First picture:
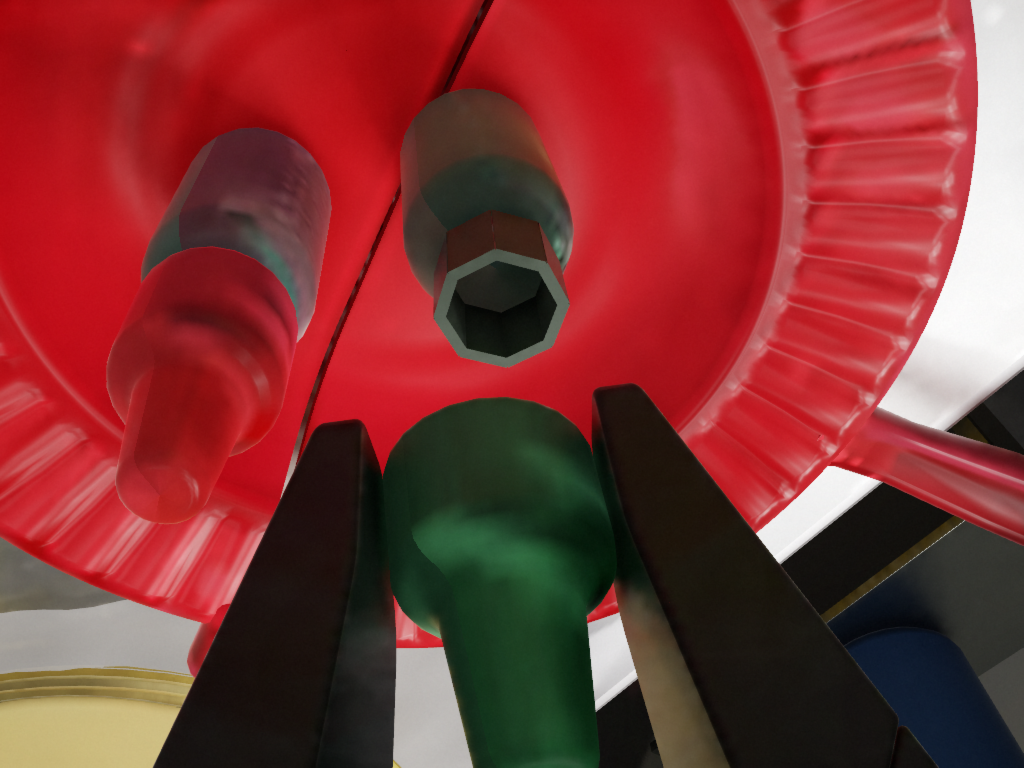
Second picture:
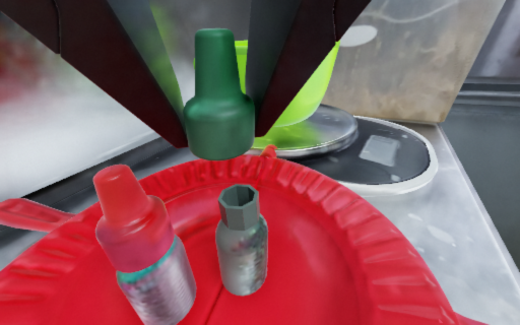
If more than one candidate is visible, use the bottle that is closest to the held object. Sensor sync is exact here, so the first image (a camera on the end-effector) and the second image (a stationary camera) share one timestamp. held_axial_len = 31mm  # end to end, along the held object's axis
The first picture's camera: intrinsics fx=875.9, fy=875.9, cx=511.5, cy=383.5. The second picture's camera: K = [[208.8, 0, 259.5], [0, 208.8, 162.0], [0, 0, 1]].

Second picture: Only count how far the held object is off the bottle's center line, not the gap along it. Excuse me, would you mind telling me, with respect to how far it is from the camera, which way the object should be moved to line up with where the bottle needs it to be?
Farther from the camera

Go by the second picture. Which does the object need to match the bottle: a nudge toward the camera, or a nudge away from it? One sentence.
It needs a nudge away from the camera.

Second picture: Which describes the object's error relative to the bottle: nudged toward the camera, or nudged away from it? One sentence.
It's nudged toward the camera.

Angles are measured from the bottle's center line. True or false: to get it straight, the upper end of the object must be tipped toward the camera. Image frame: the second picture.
False

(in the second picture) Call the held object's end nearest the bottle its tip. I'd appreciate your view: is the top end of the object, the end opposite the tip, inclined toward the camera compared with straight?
Yes

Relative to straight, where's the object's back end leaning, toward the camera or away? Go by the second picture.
It's leaning toward the camera.

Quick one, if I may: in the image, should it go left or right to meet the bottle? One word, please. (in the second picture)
right

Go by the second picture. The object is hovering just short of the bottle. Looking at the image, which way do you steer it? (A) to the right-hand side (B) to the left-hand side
A

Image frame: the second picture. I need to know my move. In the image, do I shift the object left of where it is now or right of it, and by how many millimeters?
Right of it, 2.8 mm
